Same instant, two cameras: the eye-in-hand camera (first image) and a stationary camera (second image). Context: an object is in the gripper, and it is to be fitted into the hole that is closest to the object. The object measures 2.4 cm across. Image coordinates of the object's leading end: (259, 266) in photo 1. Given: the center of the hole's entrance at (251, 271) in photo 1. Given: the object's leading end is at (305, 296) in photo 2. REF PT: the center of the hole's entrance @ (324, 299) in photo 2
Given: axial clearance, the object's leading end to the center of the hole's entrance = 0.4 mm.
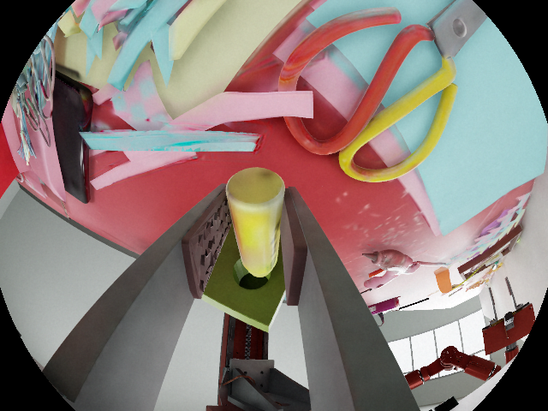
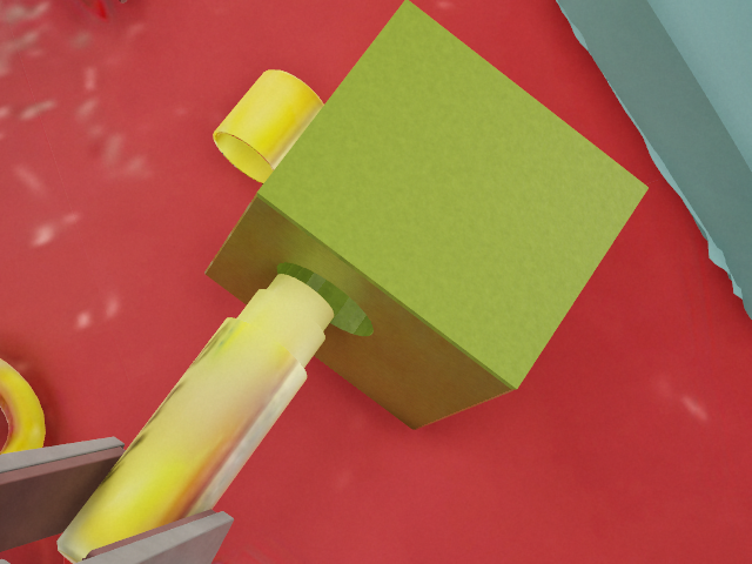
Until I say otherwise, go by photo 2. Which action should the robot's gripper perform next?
Move the object 4.3 mm right and 5.9 mm toward the camera. Then guide it straight in.
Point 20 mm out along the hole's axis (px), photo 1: (249, 260)
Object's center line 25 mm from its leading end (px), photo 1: (258, 251)
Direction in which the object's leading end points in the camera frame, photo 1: [-0.03, 0.65, 0.76]
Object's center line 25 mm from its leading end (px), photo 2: (245, 377)
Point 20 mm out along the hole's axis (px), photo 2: (277, 365)
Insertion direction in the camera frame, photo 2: [0.55, -0.77, 0.32]
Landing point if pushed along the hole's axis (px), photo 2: (306, 295)
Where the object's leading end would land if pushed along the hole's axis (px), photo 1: (260, 266)
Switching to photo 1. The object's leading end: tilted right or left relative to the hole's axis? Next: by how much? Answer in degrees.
0 degrees
